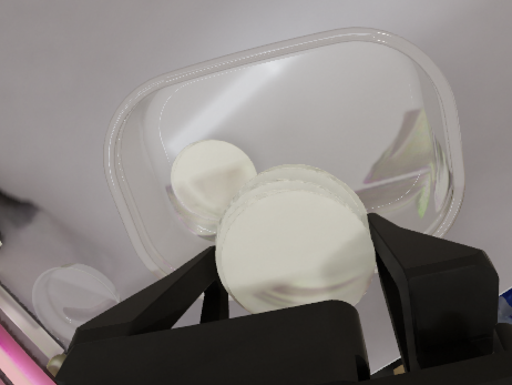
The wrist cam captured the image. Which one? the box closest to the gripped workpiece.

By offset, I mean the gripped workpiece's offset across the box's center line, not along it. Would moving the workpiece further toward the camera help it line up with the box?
Yes

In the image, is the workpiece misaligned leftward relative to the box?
No

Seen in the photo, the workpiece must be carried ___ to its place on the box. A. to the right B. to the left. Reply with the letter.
B

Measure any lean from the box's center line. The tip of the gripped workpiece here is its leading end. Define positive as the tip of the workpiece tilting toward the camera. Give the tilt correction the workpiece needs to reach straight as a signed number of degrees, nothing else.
4
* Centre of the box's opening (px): (280, 179)
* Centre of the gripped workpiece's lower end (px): (296, 226)
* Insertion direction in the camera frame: [-0.01, -0.51, 0.86]
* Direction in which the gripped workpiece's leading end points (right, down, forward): [-0.02, -0.46, 0.89]
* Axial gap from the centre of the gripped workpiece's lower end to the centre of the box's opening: 4 mm
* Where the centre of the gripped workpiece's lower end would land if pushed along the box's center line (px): (296, 222)
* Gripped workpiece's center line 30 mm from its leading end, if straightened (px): (293, 266)
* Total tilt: 4 degrees
